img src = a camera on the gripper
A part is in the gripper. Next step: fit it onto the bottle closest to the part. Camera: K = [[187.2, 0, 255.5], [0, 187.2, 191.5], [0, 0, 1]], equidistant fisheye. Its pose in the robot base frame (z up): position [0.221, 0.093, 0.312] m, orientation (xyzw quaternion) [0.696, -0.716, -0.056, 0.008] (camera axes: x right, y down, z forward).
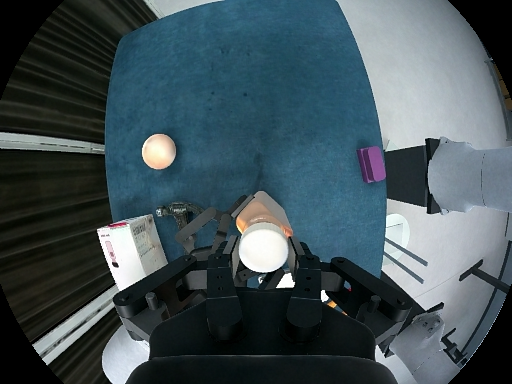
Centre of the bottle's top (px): (263, 239)
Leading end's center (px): (263, 243)
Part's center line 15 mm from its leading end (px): (263, 252)
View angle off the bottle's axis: 19.8 degrees
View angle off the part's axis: 29.0 degrees
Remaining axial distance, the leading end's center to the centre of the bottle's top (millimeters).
Unclear from this far: roughly 3 to 21 mm. A closer look would settle it.
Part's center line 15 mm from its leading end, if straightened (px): (263, 250)
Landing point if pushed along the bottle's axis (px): (264, 239)
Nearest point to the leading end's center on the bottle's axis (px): (263, 243)
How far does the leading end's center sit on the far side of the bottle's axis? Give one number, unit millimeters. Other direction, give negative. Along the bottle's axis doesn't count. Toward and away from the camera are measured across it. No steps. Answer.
0
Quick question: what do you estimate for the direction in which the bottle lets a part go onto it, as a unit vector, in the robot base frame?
[0.00, 0.00, -1.00]
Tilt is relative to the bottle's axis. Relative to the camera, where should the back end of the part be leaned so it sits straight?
Toward the camera
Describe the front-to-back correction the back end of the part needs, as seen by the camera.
Leaning toward the camera
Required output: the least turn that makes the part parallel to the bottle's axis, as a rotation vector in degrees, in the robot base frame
[-1, 8, 0]
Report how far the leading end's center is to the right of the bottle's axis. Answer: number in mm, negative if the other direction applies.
0
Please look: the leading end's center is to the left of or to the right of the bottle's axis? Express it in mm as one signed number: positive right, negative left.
0
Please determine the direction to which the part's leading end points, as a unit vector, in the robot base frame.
[0.14, 0.02, -0.99]
